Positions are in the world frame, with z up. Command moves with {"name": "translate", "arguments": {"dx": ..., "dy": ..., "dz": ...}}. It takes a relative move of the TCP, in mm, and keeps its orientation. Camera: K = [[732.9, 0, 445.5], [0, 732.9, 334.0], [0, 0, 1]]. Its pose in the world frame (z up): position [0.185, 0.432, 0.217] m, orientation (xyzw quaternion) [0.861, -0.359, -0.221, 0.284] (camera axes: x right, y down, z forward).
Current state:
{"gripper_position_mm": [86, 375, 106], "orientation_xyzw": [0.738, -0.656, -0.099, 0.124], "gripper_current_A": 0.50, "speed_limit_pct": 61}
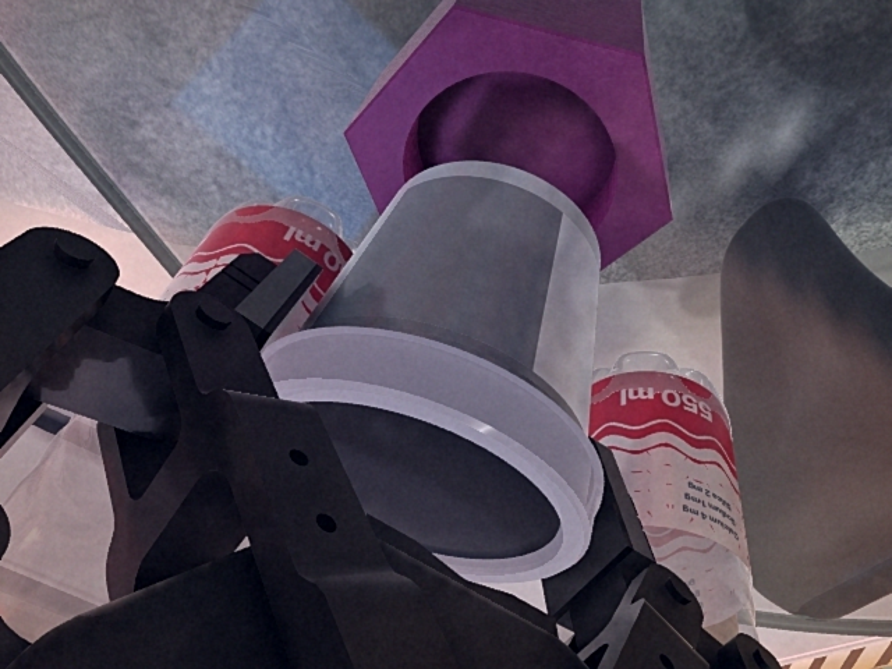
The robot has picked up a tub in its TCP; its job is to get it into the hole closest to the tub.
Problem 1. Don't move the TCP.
{"name": "translate", "arguments": {"dx": 0, "dy": 0, "dz": 0}}

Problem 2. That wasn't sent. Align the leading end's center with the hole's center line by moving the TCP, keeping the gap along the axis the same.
{"name": "translate", "arguments": {"dx": -4, "dy": -2, "dz": 0}}

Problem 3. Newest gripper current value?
0.50 A
